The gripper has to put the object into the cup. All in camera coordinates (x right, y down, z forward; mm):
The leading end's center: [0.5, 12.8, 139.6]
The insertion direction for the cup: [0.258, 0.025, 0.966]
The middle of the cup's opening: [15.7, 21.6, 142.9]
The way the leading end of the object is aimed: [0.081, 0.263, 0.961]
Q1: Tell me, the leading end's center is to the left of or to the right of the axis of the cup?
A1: Left
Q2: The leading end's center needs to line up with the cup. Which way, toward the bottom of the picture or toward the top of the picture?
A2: Down
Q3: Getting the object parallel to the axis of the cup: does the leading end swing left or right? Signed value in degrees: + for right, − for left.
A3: 10
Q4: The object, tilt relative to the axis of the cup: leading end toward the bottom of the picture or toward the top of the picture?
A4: Down
